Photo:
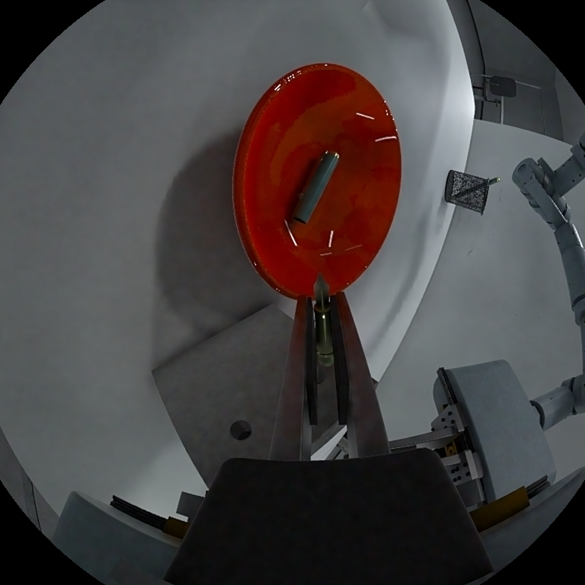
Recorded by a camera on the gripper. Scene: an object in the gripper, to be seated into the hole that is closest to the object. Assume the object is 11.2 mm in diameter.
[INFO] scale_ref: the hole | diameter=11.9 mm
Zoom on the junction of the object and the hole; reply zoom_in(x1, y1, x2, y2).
zoom_in(260, 310, 380, 430)
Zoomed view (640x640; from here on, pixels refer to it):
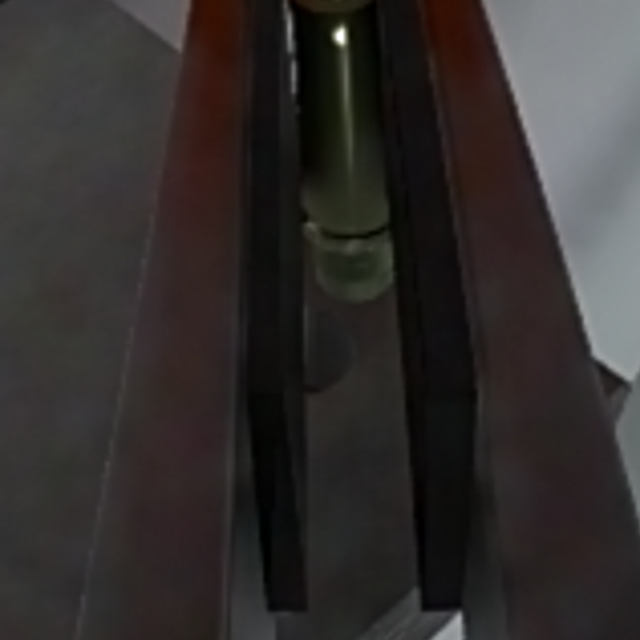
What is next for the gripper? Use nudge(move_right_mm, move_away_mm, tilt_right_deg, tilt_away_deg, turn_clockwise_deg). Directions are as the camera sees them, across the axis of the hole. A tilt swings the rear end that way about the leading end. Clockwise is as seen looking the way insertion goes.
nudge(-5.7, -5.1, 4, 0, 0)
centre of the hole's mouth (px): [300, 349]
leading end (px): [355, 273]
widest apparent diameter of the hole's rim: 108 px
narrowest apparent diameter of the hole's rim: 88 px
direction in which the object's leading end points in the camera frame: [0.14, 0.81, 0.57]
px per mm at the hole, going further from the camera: 7.4
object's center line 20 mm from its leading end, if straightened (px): [362, 148]
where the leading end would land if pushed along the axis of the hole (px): [353, 314]
